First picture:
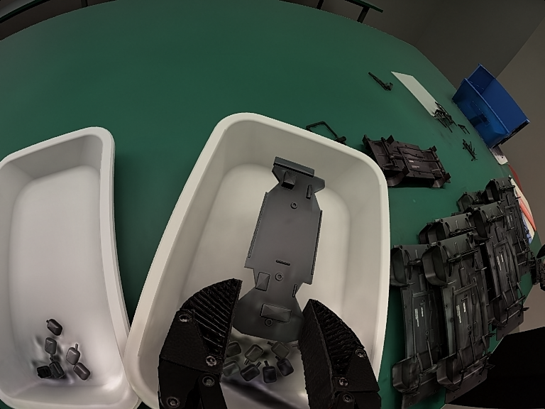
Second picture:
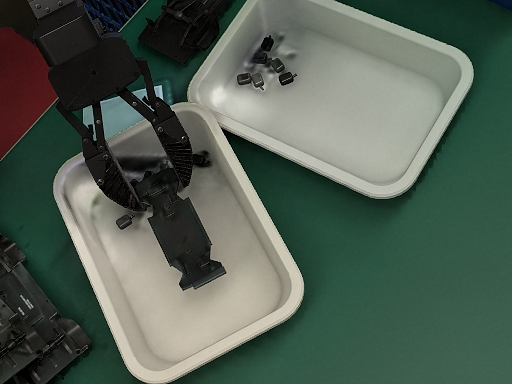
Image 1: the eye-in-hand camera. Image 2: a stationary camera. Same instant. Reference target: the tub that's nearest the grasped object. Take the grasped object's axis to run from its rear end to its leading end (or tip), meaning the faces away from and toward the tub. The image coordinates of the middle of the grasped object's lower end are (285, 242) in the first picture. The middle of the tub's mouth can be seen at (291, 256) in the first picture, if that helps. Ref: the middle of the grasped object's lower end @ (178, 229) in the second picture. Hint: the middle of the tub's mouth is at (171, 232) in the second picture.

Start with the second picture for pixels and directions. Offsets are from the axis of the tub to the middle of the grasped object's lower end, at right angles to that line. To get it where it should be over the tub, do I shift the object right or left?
left

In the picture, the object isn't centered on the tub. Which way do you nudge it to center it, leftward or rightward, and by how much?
Leftward, 10.0 mm

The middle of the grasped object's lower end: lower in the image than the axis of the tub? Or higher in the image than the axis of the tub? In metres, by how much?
Lower, 0.0012 m

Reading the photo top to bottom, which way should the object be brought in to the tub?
Toward the top
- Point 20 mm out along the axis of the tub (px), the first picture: (300, 248)
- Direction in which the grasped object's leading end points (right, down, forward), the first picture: [-0.23, 0.44, 0.87]
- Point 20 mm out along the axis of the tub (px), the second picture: (165, 224)
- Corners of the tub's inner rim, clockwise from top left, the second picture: (54, 174), (194, 101), (302, 297), (144, 381)
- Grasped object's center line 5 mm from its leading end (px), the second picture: (177, 226)
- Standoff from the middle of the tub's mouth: 0.0089 m
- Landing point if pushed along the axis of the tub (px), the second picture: (180, 232)
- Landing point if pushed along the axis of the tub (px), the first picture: (281, 246)
